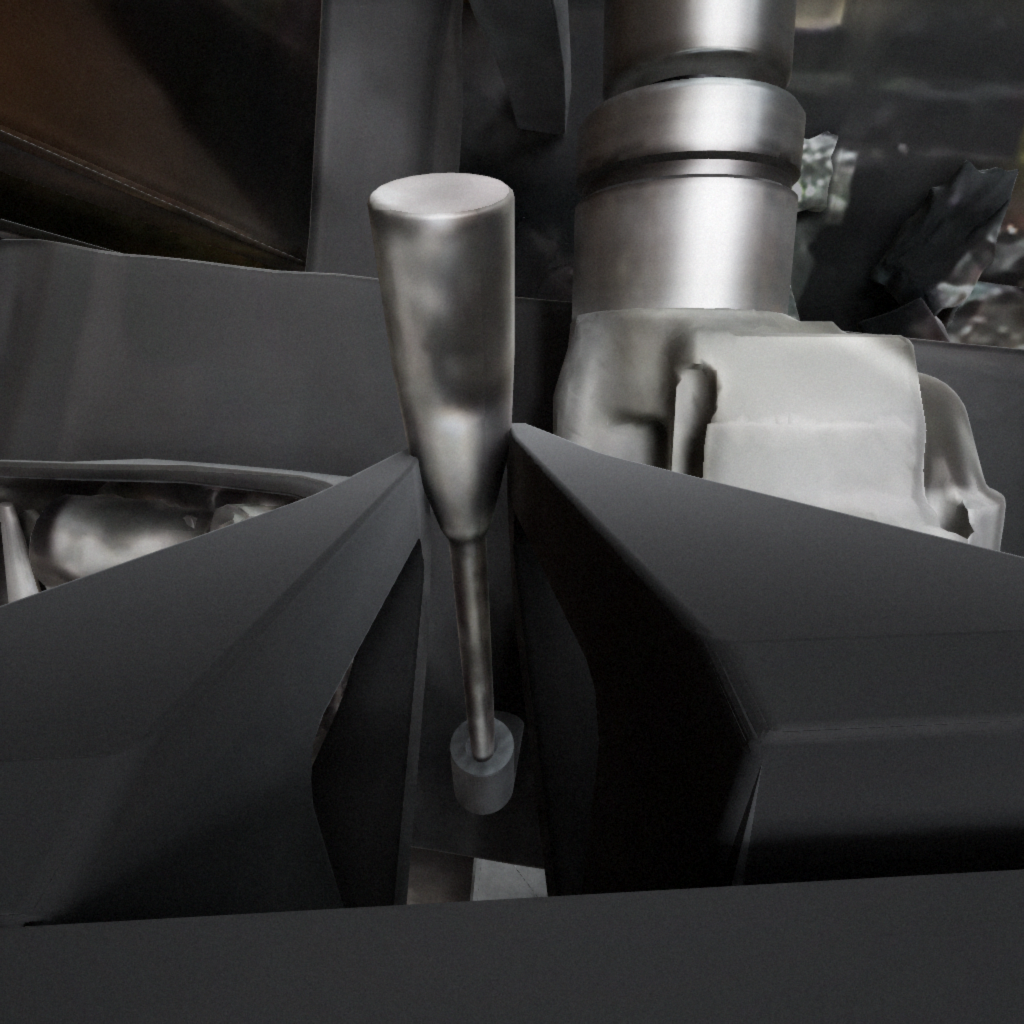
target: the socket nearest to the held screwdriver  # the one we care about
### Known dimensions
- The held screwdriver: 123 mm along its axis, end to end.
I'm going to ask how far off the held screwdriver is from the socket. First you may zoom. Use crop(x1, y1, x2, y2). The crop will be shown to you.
crop(410, 650, 560, 800)
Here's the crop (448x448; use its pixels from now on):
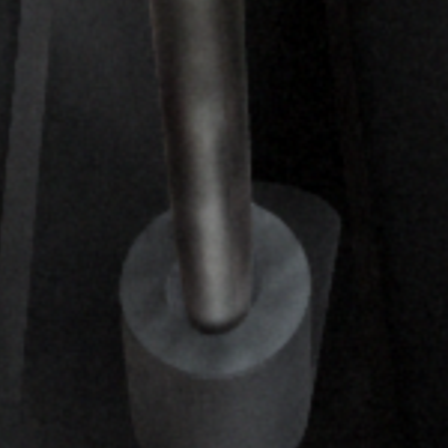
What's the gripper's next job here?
Tilt the held screwdriver's rear end 2.7 deg further from the camera, pivoting on its leading end. Shift the held screwdriver 3 mm further from the camera. Then push it straight in.
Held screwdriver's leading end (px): [219, 310]
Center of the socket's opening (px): [215, 282]
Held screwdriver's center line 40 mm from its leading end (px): [201, 21]
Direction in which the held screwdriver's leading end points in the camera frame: [0.00, 0.71, 0.70]
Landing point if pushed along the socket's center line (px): [219, 318]
